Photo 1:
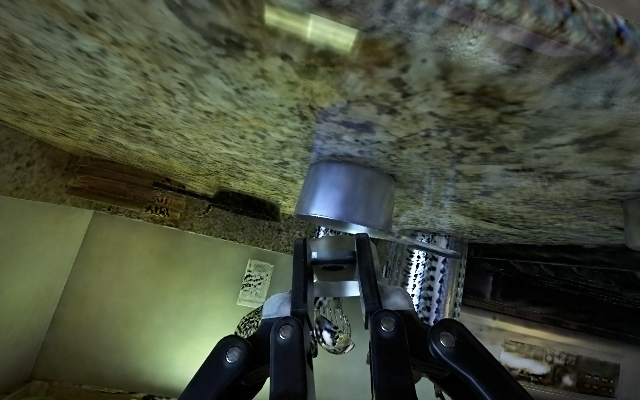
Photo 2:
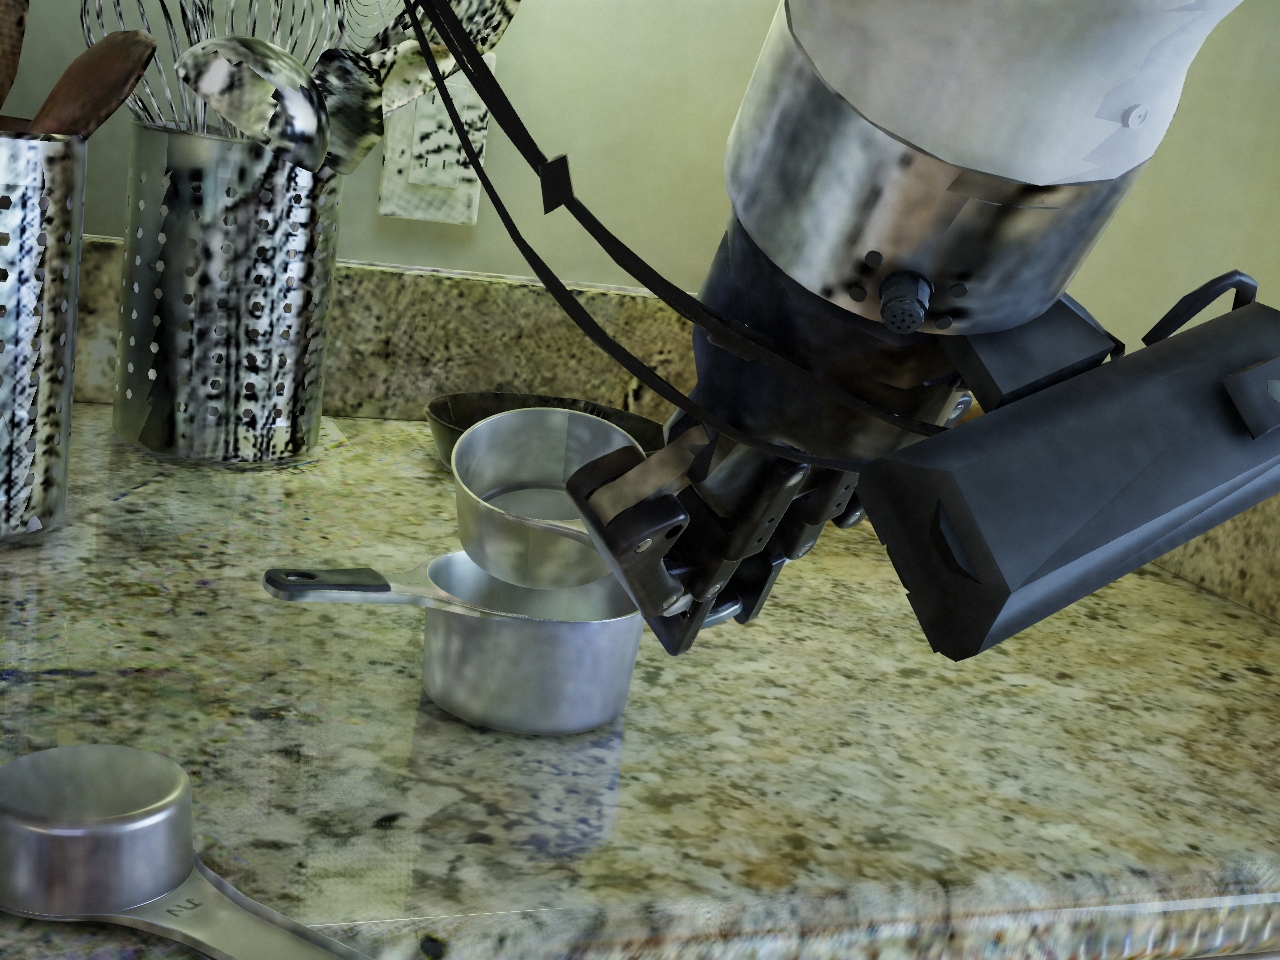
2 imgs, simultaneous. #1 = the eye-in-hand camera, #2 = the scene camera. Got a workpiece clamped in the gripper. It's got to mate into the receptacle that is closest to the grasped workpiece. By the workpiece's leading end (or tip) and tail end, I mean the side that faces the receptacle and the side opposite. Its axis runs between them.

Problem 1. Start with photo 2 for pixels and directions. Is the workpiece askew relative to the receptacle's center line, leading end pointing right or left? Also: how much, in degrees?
3 degrees right

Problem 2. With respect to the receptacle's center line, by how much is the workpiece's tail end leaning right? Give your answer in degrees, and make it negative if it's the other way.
-3

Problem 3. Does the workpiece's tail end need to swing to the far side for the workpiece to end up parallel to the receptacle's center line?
yes

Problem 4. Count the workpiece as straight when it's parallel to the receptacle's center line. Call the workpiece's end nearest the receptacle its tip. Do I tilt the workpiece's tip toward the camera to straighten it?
Yes.
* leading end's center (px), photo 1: (336,247)
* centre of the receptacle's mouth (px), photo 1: (340,226)
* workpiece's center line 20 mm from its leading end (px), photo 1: (338,271)
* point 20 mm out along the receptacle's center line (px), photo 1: (335,249)
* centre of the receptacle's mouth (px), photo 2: (539,581)
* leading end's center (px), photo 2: (545,537)
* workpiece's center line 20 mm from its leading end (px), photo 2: (548,494)
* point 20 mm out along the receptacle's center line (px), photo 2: (545,531)
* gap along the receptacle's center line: 18 mm
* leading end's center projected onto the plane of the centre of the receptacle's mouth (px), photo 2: (538,582)
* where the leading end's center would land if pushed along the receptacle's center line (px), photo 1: (341,226)

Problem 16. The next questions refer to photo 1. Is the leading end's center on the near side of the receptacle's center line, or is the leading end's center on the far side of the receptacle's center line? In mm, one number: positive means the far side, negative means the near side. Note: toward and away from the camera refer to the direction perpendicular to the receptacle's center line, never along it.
-1

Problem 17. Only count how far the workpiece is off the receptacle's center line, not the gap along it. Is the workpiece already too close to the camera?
Yes
